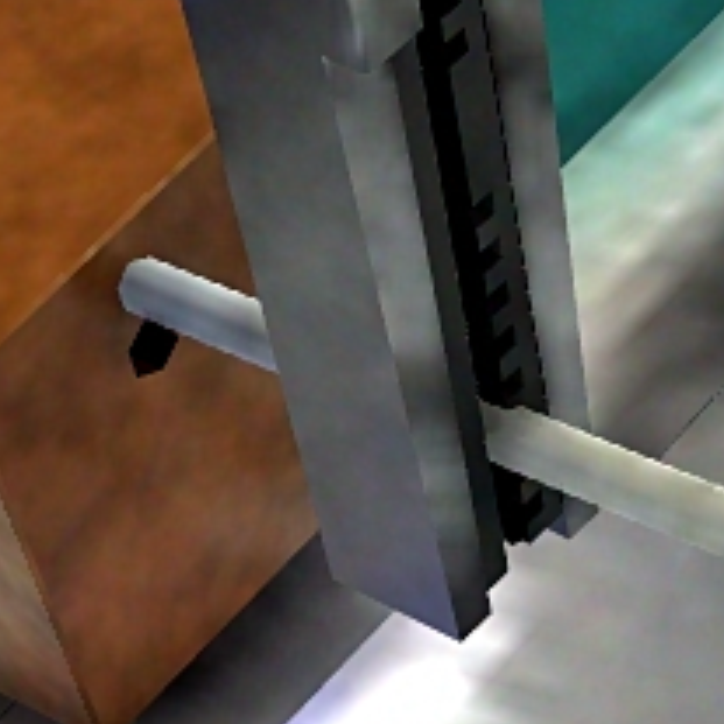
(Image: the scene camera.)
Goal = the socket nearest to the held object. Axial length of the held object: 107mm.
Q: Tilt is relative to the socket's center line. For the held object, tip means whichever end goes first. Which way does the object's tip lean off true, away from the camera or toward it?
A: Away

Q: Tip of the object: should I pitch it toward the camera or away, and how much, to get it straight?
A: Toward, 2°

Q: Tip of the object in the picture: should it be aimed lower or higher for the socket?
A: higher

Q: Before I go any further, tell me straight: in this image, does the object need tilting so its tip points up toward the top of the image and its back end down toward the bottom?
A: Yes

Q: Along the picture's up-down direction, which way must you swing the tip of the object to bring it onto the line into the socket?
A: Upward

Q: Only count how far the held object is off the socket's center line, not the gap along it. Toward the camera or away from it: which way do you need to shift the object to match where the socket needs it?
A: Away

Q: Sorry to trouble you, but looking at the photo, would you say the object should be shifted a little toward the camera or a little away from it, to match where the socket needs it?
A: away

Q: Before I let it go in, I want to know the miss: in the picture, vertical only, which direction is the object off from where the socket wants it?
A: Up

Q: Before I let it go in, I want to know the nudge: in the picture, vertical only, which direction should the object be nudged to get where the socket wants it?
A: Down

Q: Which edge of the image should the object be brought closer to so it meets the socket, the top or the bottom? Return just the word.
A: bottom
